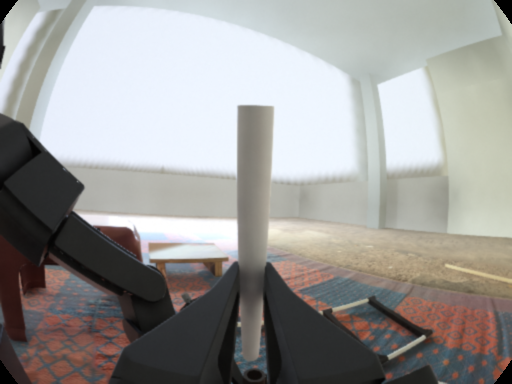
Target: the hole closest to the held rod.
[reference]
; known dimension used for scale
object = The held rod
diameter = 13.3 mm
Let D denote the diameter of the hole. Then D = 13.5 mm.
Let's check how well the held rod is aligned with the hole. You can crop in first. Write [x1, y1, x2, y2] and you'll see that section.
[210, 284, 310, 384]
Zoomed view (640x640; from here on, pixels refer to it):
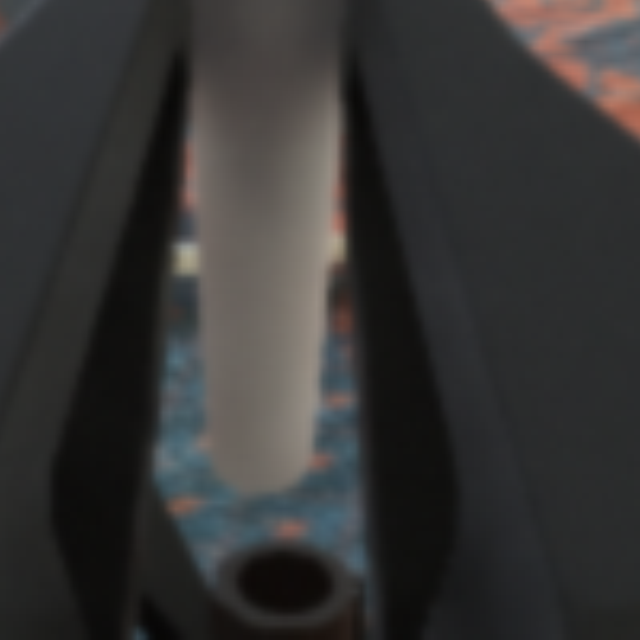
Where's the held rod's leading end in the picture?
(260, 450)
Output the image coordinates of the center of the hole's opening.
(284, 582)
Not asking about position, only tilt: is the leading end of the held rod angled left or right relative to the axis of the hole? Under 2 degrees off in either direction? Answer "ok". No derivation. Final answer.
ok
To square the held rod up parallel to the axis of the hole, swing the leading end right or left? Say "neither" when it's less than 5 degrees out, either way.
neither
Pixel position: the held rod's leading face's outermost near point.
(257, 494)
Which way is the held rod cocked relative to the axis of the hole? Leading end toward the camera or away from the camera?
away
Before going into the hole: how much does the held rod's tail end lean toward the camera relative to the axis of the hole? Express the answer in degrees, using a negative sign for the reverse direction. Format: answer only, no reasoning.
24.5
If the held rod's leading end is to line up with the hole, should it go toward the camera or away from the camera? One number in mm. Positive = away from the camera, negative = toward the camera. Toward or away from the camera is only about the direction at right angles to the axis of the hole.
0.4
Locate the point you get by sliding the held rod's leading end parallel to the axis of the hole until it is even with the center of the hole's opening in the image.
(253, 582)
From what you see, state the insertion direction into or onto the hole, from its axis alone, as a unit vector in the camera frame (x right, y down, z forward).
[-0.05, 1.00, -0.04]
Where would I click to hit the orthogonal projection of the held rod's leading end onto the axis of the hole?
(294, 450)
